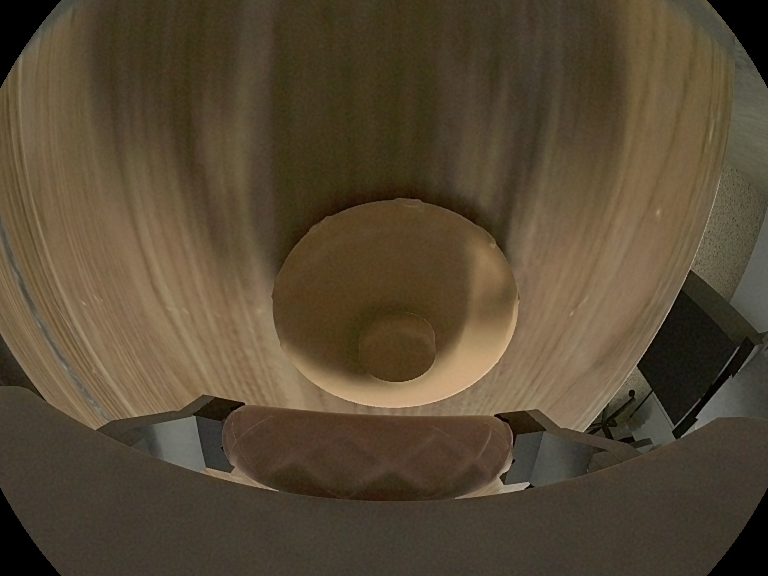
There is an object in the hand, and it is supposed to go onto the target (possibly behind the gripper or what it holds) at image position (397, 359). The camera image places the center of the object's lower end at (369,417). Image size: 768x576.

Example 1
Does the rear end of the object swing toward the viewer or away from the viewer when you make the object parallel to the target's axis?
Toward
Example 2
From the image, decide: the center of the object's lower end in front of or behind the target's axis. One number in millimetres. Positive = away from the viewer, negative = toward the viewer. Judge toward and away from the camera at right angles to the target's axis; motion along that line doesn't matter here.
0
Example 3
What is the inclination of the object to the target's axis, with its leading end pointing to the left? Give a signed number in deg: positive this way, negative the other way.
-1
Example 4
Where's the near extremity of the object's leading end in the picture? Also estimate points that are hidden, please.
(355,412)
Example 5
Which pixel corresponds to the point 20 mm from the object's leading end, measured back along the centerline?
(366,486)
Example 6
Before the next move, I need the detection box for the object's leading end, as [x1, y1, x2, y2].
[239, 402, 500, 420]
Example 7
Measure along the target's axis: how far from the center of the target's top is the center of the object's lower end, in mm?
23 mm
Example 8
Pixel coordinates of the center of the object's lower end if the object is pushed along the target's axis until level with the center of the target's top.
(372,359)
